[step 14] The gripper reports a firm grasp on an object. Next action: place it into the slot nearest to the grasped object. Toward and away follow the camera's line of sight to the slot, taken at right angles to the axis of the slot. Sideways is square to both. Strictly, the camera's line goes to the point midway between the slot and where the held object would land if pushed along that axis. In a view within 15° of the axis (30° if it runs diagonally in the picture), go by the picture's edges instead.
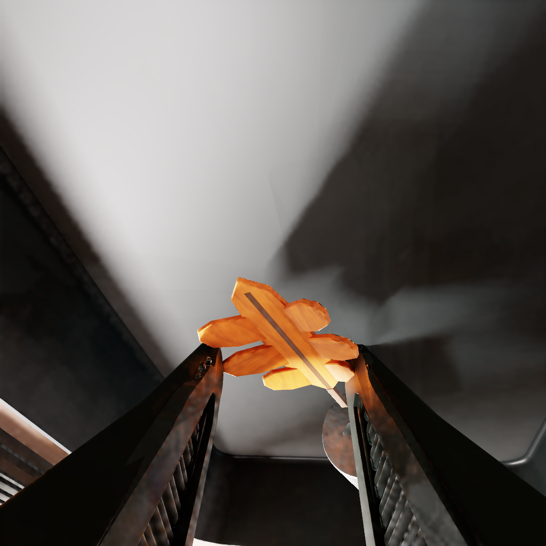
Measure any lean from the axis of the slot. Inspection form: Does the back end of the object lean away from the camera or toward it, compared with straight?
The back end leans 6.2° toward the camera.
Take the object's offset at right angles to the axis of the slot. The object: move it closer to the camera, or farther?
Closer
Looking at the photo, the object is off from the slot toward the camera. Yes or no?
No
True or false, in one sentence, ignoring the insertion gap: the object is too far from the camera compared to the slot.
True, it is too far from the camera.
